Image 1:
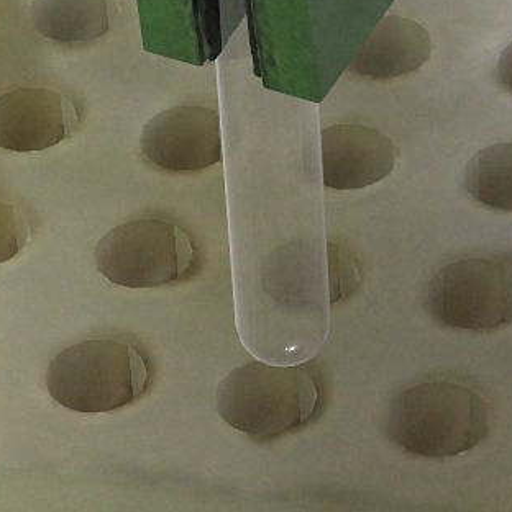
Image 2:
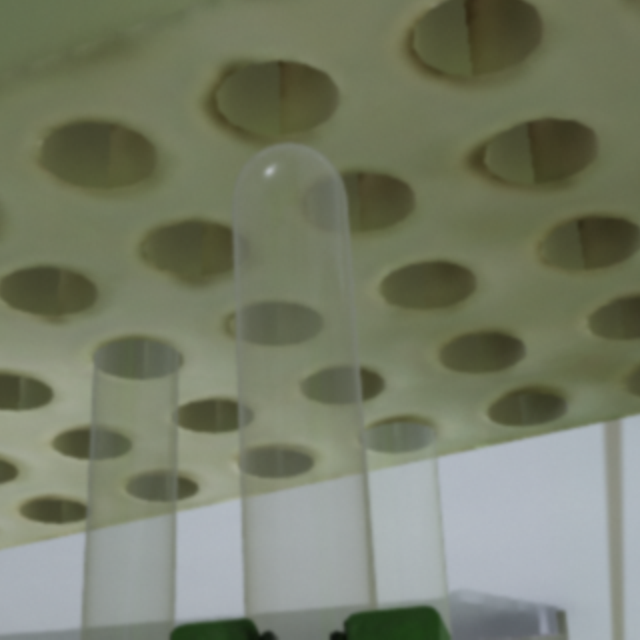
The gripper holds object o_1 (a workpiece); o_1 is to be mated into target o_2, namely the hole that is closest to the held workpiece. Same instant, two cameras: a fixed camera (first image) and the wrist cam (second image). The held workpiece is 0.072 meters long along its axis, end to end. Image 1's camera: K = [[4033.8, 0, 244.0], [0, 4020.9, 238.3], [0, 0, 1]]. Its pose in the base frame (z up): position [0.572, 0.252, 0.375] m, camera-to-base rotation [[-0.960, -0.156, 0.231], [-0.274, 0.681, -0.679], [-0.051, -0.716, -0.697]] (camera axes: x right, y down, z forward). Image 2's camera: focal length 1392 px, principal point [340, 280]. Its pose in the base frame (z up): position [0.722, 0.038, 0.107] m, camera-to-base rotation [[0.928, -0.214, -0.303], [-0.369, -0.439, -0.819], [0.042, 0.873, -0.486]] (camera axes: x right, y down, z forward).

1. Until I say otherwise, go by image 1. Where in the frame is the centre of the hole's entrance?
[265, 397]
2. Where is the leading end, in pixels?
[285, 354]
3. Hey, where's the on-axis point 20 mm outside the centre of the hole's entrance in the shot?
[257, 279]
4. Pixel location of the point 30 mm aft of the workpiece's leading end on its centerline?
[273, 167]
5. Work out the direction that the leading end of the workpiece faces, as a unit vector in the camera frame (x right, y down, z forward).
[0.05, 0.74, 0.67]
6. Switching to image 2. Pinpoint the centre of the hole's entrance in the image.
[278, 99]
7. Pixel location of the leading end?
[286, 152]
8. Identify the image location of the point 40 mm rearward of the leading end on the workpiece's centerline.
[307, 535]
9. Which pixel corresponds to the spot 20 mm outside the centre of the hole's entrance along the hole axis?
[282, 275]
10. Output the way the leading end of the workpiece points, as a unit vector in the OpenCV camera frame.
[-0.06, -0.88, 0.46]
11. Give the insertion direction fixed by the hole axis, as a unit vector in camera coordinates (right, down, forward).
[-0.04, -0.87, 0.49]
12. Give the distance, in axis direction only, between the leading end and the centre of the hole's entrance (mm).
3.0 mm
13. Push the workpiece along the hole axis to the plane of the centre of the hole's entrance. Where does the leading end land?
[286, 127]
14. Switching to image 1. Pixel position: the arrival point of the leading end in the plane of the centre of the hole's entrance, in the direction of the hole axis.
[286, 371]
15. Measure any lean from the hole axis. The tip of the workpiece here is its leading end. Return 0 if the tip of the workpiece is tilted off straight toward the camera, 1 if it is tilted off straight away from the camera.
0
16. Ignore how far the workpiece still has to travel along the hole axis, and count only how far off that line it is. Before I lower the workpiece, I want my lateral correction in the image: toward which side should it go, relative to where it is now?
The left.
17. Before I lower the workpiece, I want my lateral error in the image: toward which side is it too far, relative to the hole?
The right.
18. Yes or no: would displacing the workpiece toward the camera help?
Yes
